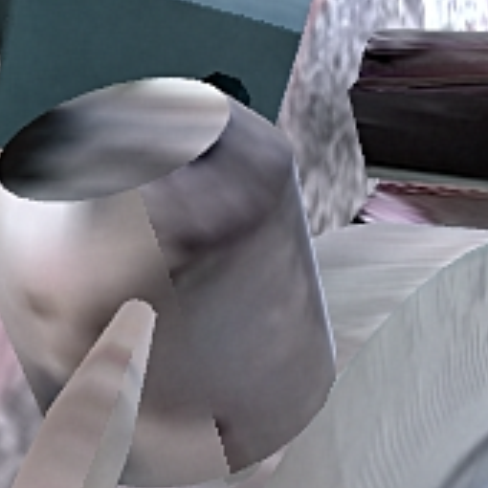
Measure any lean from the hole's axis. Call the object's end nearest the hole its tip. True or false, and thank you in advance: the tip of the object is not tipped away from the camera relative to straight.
True
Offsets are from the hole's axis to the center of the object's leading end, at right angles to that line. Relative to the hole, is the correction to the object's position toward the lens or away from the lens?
Away from the lens
